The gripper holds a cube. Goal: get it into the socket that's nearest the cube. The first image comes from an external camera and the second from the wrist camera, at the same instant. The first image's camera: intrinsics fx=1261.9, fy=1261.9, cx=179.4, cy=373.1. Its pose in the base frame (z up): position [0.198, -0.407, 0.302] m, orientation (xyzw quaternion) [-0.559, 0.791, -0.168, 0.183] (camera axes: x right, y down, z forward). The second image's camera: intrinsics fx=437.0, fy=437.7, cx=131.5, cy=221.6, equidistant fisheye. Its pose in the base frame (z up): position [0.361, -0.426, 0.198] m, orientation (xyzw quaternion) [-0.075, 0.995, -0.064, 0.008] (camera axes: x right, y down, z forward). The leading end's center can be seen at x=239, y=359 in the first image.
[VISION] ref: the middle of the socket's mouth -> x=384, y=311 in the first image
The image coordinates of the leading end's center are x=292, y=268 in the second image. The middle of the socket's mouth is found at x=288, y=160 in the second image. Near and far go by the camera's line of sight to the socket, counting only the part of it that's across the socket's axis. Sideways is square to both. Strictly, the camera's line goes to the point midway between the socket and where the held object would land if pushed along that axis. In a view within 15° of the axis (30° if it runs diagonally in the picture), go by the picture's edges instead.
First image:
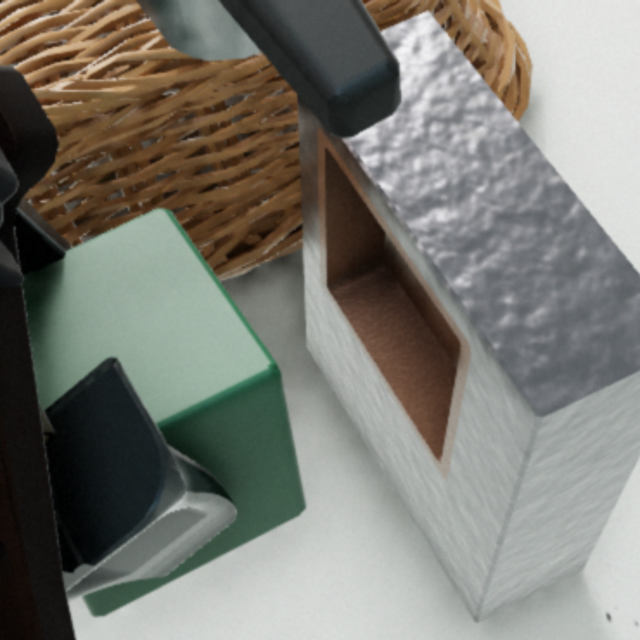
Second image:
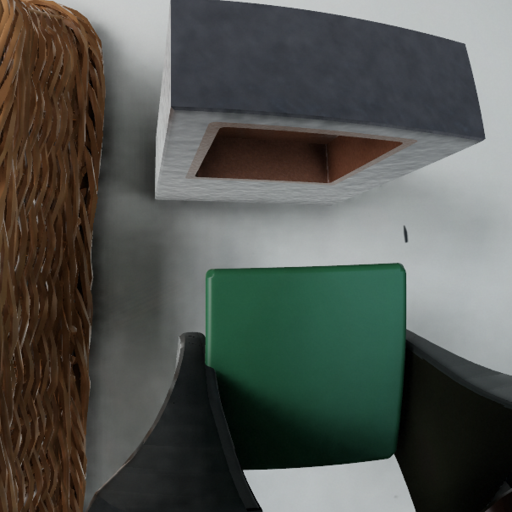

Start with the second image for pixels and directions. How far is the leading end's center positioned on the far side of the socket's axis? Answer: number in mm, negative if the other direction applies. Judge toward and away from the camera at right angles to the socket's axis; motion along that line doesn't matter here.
-5.2
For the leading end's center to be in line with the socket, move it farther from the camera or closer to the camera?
Farther
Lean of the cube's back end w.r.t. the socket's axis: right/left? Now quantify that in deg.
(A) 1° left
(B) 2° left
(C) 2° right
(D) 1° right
C
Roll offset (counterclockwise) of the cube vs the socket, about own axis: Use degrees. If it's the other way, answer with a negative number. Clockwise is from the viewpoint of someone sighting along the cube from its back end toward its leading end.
+9
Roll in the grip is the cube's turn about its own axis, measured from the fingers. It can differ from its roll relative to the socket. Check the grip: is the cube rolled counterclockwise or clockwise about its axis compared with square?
Counterclockwise
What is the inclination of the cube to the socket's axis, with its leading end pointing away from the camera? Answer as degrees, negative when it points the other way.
-1
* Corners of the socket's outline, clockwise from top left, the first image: x=324, y=144, x=461, y=343, x=440, y=465, x=326, y=286
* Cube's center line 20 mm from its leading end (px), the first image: x=150, y=403
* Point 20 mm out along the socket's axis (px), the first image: x=299, y=351
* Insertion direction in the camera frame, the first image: [0.90, -0.41, 0.12]
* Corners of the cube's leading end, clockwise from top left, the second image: x=205, y=268, x=407, y=262, x=347, y=267, x=206, y=271
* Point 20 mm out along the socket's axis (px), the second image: x=290, y=226
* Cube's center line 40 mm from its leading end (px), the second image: x=289, y=406
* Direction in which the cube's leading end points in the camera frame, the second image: [0.00, -0.99, 0.13]
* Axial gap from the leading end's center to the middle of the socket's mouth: 32.7 mm
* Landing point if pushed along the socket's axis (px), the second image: x=289, y=156
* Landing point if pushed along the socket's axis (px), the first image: x=382, y=293
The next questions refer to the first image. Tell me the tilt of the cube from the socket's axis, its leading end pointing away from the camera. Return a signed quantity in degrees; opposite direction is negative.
+1
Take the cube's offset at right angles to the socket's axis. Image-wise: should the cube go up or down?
Down
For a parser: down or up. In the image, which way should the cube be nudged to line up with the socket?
down
